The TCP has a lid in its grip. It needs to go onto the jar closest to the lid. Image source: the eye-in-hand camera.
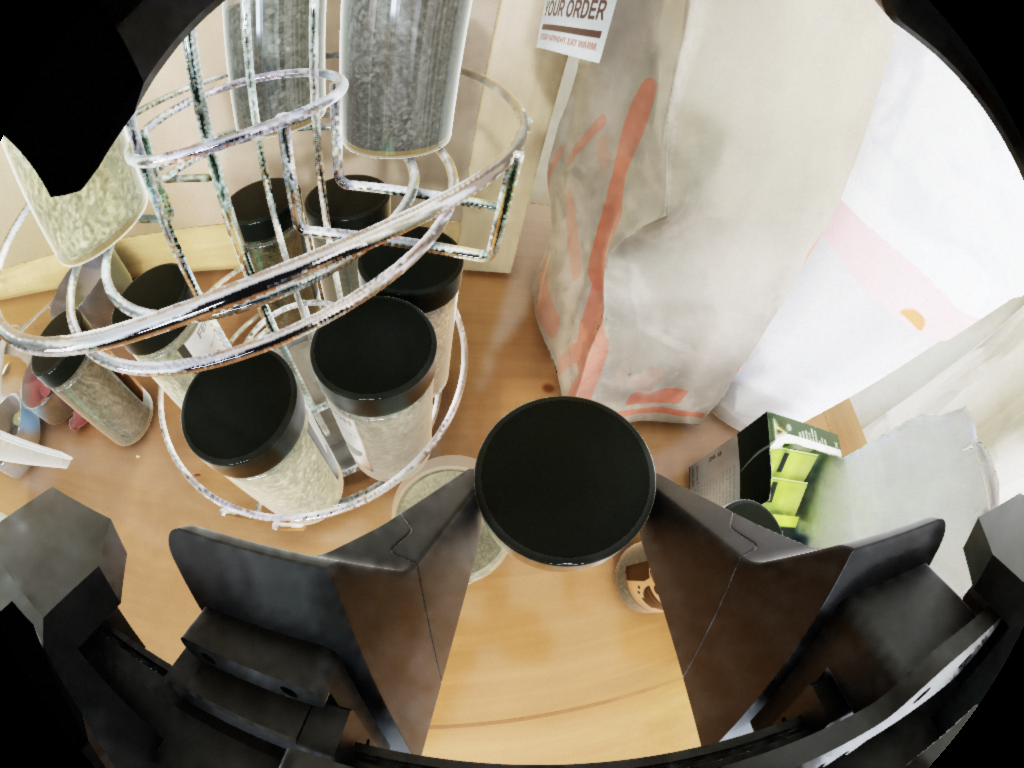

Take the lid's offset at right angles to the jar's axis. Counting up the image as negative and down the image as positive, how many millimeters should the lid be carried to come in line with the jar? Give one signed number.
+2.5 mm
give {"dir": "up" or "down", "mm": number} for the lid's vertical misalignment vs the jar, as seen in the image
{"dir": "up", "mm": 2.5}
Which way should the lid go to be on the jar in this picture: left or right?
left
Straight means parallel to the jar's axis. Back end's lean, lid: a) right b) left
b
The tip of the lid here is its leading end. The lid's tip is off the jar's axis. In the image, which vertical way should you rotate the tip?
Up
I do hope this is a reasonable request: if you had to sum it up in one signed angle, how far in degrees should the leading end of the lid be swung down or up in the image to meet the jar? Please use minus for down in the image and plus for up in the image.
+3°
